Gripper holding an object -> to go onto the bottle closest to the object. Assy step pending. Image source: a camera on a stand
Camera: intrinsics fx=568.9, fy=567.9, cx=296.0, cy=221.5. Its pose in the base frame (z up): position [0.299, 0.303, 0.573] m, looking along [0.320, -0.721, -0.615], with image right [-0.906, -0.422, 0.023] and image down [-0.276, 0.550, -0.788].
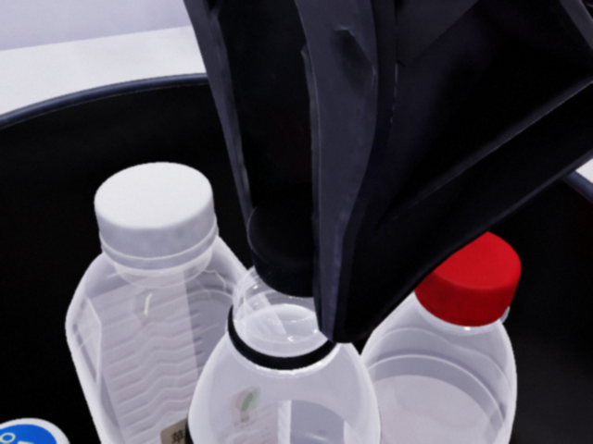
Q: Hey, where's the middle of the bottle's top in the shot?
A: (285, 288)
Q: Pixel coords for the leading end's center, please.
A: (312, 251)
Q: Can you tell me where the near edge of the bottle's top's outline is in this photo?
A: (283, 325)
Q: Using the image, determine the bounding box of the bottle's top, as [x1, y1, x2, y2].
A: [237, 256, 333, 325]
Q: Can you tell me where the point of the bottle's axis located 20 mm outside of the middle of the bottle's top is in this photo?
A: (286, 227)
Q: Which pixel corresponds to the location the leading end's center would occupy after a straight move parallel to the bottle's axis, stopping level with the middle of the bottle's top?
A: (310, 278)
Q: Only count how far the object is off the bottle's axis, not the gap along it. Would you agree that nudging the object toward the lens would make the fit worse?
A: No
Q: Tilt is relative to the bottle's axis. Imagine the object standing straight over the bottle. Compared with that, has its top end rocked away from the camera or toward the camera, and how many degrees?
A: Toward the camera, 5 degrees.
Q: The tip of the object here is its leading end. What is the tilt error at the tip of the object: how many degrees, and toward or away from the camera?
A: 5° away from the camera
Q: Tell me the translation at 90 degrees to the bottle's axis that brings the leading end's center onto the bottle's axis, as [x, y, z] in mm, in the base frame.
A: [4.4, 6.1, 0.0]
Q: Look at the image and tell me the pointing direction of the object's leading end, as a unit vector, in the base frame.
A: [-0.09, -0.14, -0.99]
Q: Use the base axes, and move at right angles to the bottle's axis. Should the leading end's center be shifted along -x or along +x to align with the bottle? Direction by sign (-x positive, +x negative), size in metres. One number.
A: -0.004
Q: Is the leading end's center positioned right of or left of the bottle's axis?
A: right
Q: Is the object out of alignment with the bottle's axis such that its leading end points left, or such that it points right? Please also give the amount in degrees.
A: right, 8°
